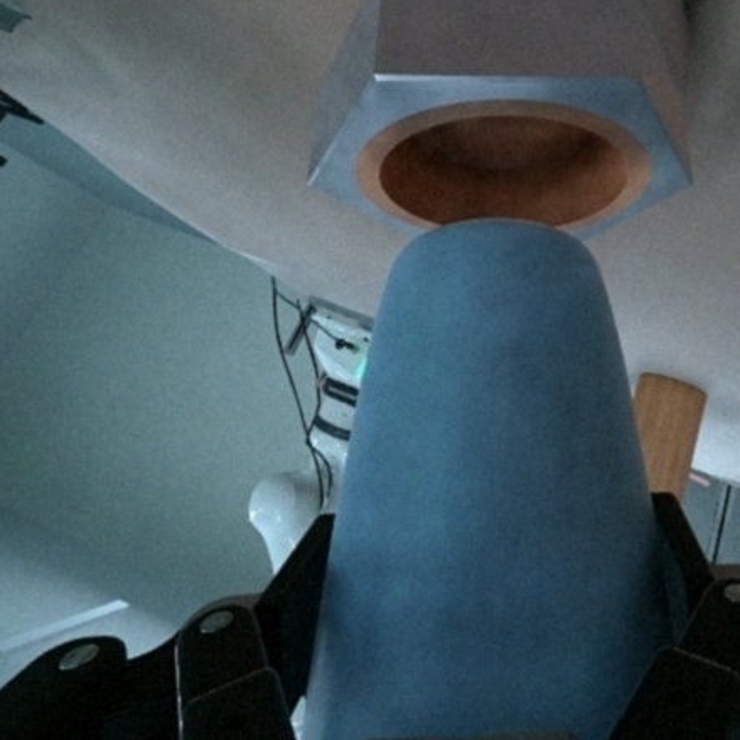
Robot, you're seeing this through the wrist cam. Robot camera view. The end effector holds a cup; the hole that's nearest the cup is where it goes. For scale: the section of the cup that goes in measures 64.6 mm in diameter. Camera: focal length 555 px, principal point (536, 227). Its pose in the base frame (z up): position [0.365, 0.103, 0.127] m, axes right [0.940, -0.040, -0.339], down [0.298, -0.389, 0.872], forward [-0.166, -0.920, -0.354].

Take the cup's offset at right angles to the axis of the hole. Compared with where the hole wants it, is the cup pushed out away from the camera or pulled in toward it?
Pushed out
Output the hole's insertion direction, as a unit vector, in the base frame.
[-0.37, 0.00, -0.93]
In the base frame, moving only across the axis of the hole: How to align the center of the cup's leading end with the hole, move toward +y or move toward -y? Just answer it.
+y
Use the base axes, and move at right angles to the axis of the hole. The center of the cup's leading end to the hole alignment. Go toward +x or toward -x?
+x
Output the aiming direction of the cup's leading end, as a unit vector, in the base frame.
[-0.37, 0.00, -0.93]
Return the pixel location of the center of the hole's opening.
(505, 185)
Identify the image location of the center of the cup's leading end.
(495, 248)
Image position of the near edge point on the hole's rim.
(506, 115)
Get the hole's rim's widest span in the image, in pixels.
249 px
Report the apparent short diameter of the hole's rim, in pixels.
116 px
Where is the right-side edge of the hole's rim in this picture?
(626, 184)
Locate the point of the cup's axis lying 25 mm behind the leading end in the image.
(496, 334)
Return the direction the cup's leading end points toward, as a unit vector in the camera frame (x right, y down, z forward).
[-0.03, -0.92, 0.39]
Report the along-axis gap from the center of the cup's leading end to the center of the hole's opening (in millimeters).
12 mm
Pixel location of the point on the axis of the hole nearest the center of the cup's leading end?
(506, 225)
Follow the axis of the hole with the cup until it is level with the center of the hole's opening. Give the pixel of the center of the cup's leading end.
(495, 212)
